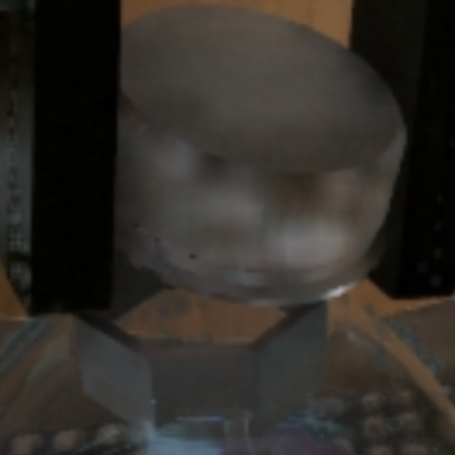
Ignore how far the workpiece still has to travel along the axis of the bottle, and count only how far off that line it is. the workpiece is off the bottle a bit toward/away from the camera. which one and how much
away, 4 mm
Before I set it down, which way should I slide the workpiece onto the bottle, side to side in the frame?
Left
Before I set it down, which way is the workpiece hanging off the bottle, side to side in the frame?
Right
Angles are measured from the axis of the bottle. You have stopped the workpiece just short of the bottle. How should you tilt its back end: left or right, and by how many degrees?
Left, 15°
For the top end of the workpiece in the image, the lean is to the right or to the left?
right
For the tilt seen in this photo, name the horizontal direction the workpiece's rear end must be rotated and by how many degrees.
Left, 15°
